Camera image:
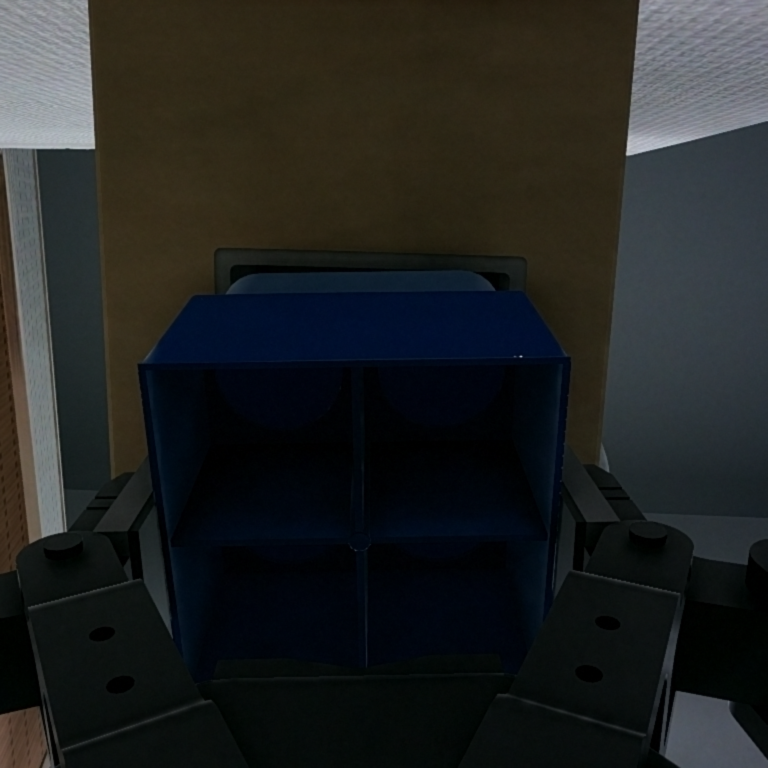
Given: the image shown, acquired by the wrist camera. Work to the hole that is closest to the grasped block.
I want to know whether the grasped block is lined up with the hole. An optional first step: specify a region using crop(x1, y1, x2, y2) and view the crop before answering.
crop(150, 140, 620, 610)
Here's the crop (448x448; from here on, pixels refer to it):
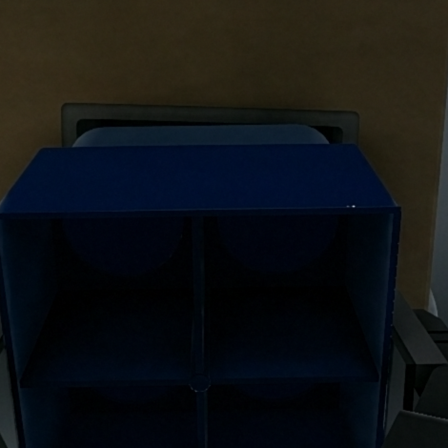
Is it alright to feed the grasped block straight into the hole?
No. Tilt the grasped block's tail end 4.4 degrees to the left and 9.8 degrees toward the top of the picture, pivoting on its leading end. Move the grasped block 2.7 mm toward the bottom of the picture. Then slide it straight in.
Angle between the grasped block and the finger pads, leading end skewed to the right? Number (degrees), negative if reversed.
0.5
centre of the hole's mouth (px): [205, 252]
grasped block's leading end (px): [203, 248]
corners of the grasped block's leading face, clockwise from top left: [65, 127], [334, 122], [324, 355], [86, 359]
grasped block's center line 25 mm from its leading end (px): [202, 296]
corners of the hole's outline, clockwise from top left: [76, 118], [343, 126], [328, 380], [80, 368]
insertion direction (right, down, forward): [0.06, -0.21, 0.98]
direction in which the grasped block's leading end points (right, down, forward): [-0.02, -0.37, 0.93]
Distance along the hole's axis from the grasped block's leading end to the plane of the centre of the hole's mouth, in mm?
Hard to tell when looking along the axis: probably 0 to 12 mm. A side view would help.
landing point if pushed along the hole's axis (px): [205, 242]
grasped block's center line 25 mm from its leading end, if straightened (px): [192, 276]
